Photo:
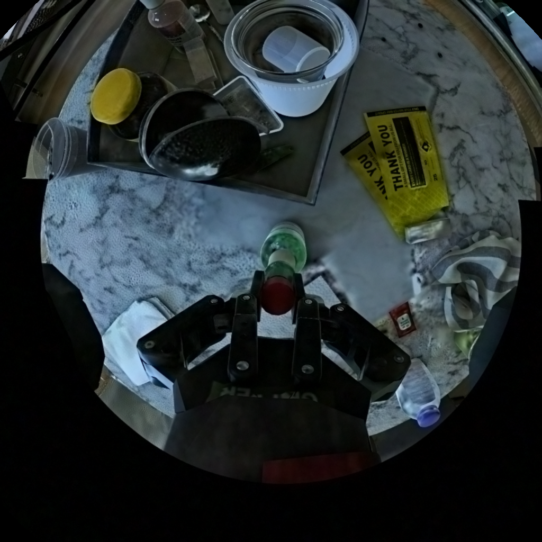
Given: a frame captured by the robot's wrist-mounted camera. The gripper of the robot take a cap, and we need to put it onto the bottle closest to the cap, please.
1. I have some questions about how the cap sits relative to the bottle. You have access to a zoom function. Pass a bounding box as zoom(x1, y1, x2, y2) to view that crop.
zoom(210, 240, 310, 340)
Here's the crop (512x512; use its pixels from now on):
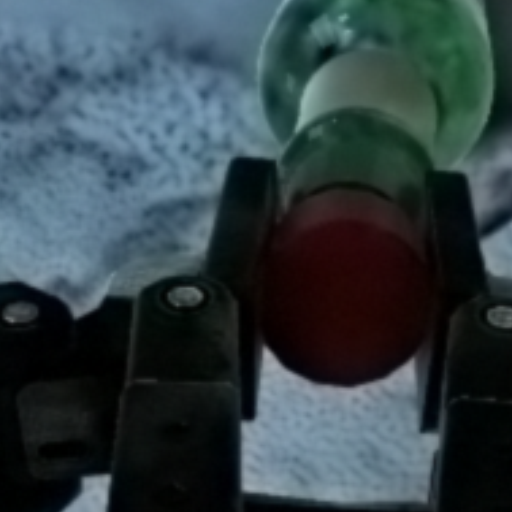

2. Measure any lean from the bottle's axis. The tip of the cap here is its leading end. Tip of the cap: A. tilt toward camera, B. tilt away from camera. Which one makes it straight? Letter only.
A

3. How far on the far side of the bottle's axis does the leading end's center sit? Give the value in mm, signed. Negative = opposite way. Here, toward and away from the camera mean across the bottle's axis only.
3.5

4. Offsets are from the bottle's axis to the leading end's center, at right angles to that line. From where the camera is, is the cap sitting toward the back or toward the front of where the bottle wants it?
back

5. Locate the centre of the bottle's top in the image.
(347, 239)

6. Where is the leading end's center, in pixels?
(344, 267)

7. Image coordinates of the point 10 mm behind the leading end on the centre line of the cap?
(343, 293)

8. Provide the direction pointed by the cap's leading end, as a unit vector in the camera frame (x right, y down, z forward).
[0.04, -0.26, 0.96]

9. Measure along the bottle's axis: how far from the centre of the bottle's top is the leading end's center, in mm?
1.6 mm

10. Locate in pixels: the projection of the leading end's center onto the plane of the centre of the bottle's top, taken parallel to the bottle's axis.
(345, 262)

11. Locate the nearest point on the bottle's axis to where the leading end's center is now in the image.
(346, 244)
